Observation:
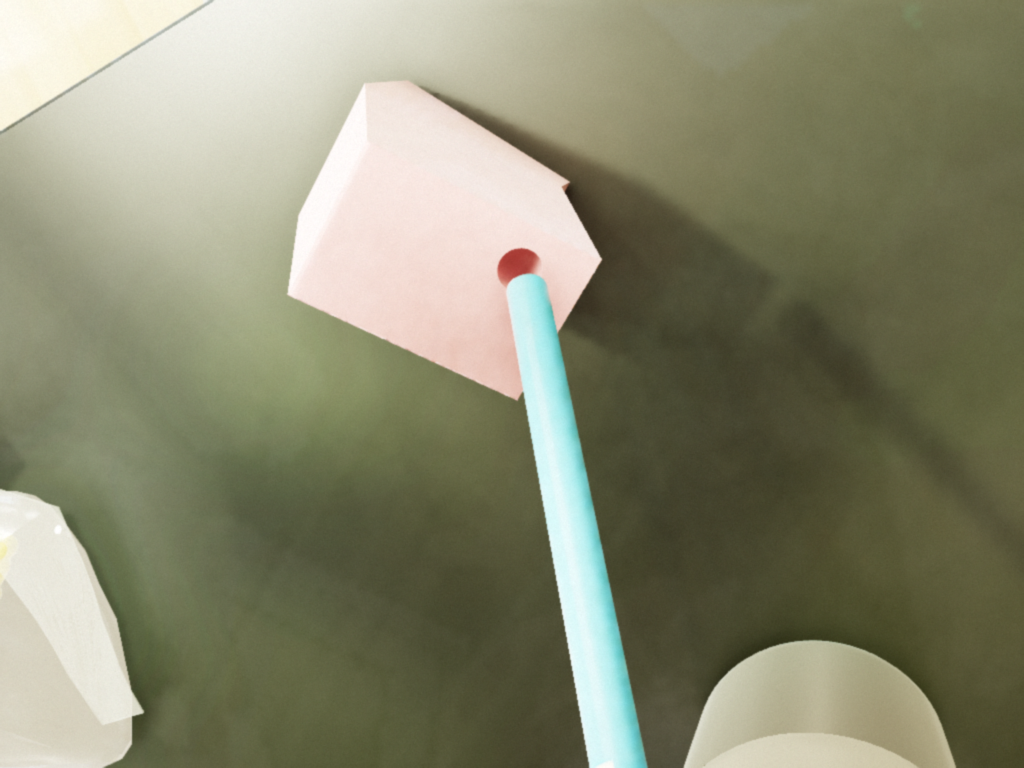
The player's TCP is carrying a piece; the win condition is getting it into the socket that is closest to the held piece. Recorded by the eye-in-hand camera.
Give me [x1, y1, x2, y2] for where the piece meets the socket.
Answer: [380, 150, 680, 450]
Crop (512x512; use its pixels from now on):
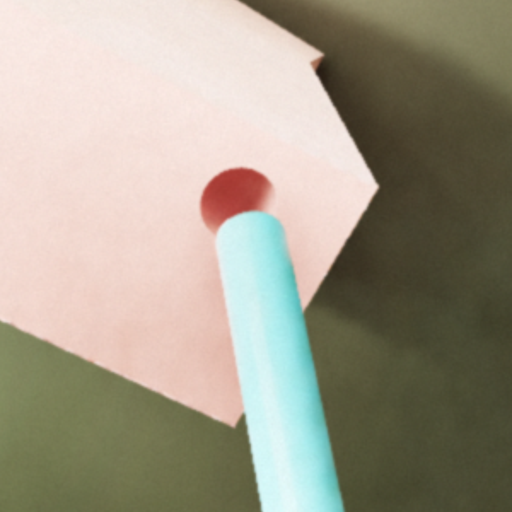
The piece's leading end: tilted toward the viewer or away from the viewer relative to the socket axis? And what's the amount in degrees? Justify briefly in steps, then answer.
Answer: If it were straight, the piece would be seen about 22° from end-on
It's seen about 46° from end-on
Its back end leans 46 - 22 = 24° away from the viewer, so its leading end points toward the viewer
So: Toward, 24°
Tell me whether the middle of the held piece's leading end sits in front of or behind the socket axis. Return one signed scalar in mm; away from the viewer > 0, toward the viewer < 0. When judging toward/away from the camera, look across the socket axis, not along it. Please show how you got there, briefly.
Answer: Leading end at (249, 231), socket at (239, 205)
Gap along the axis ≈ 17.1 mm
Pushed straight in, it lands at (229, 177)
Its miss has a component of 28.6 px toward the viewer
Scale that way ≈ 8.58 px/mm
Offset = 28.6 / 8.58 = 3.3 mm
So: -3.3
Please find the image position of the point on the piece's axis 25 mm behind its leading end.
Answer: (285, 419)
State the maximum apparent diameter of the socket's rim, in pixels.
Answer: 79 px
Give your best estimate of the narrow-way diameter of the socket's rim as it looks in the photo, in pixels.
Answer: 73 px
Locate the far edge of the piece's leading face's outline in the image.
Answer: (259, 254)
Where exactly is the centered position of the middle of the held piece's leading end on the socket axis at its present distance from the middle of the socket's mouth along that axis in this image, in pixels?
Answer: (259, 260)
